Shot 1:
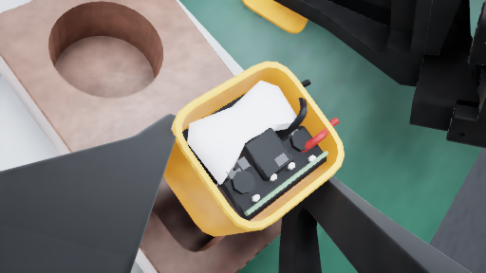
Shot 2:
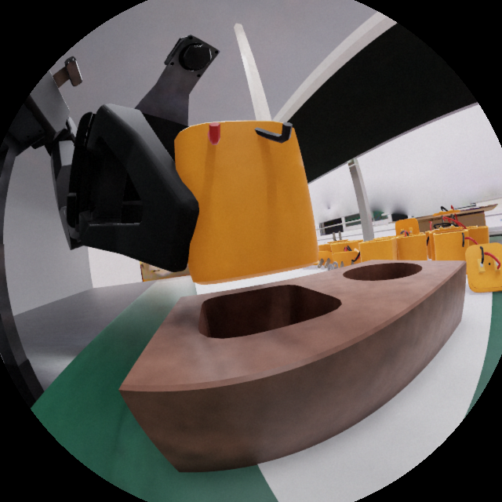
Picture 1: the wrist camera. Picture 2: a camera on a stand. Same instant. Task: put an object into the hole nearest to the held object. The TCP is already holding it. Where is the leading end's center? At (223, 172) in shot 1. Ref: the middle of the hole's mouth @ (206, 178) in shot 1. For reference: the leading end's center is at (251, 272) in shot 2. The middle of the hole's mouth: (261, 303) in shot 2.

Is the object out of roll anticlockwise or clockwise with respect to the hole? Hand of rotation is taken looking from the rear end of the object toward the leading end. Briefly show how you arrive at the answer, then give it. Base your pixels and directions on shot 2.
Across its leading end, its midline runs from (197, 281) to (300, 263)
Matched to the hole, that would run from (197, 281) to (299, 263)
So it's rolled about 2° clockwise
Answer: clockwise
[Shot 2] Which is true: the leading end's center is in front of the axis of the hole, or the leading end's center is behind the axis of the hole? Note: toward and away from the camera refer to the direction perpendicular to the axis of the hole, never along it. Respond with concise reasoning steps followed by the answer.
Shot 2: leading end at (251, 272), hole at (261, 303)
Shot 1: leading end at (223, 172), hole at (206, 178)
Let g be the gap along the axis, d the offset away from shot 2's camera, and s the offset to the right in shot 2
s ≈ -1.7 mm
In shot 2 it looks 8.5 mm out along the axis: 0.96 g + 0.28 d = 8.5
In shot 1 it looks 4.9 mm out along the axis: 0.34 g - 0.88 d + 0.32 s = 4.9
Solving: g = 9.6 mm, d = -2.5 mm
Answer: in front
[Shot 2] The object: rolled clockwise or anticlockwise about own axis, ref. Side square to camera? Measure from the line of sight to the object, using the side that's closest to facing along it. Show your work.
Across its leading end, its midline runs from (197, 281) to (300, 263)
Square to the camera, that would run from (198, 280) to (303, 263)
So it's rolled about 9° anticlockwise
Answer: anticlockwise
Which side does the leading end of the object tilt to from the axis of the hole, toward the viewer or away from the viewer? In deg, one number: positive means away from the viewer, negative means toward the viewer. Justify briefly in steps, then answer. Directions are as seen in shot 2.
If it were straight, the object would be seen about 83° from end-on
It's seen about 85° from end-on
Its rear end leans 85 - 83 = 2° away from the viewer, so its leading end points toward the viewer
Answer: -2
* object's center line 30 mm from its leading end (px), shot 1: (258, 144)
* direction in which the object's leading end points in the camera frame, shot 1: [-0.31, 0.30, 0.91]
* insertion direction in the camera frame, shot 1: [-0.33, 0.33, 0.89]
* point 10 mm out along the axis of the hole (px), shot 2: (256, 268)
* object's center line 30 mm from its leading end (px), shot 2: (234, 168)
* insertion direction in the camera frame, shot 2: [0.14, 0.99, 0.01]
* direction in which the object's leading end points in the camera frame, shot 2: [0.16, 0.99, -0.03]
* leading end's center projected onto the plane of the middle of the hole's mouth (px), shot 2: (255, 306)
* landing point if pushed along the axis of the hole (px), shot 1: (215, 180)
